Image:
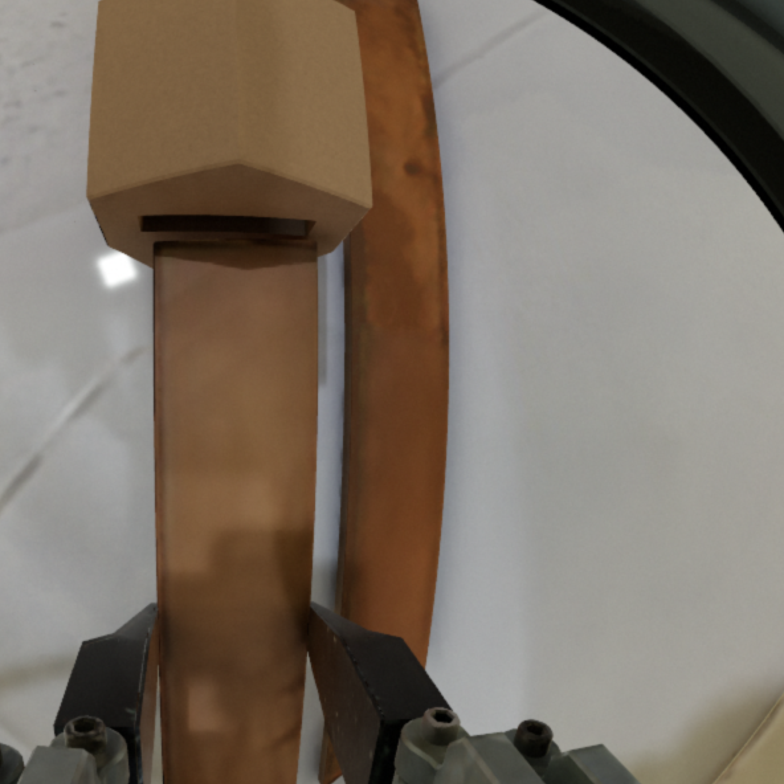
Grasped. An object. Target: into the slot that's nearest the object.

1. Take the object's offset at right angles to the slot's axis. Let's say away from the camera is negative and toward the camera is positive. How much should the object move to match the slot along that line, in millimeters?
+6 mm
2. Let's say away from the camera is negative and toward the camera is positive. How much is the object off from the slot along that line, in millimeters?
-6 mm
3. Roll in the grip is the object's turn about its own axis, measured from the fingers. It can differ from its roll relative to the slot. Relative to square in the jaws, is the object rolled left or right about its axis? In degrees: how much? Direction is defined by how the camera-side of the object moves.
0°
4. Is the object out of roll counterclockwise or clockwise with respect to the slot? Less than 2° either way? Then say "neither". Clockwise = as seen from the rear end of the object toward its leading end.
neither
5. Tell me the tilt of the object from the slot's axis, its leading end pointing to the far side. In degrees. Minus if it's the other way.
-1
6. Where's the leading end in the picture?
(234, 241)
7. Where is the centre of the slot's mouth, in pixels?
(226, 223)
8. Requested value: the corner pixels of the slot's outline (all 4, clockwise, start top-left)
(137, 215), (317, 220), (307, 236), (141, 232)
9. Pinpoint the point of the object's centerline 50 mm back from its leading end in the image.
(235, 468)
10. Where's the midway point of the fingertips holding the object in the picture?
(231, 613)
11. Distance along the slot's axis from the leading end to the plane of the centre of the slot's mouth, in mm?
2 mm
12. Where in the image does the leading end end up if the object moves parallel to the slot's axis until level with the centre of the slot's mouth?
(234, 234)
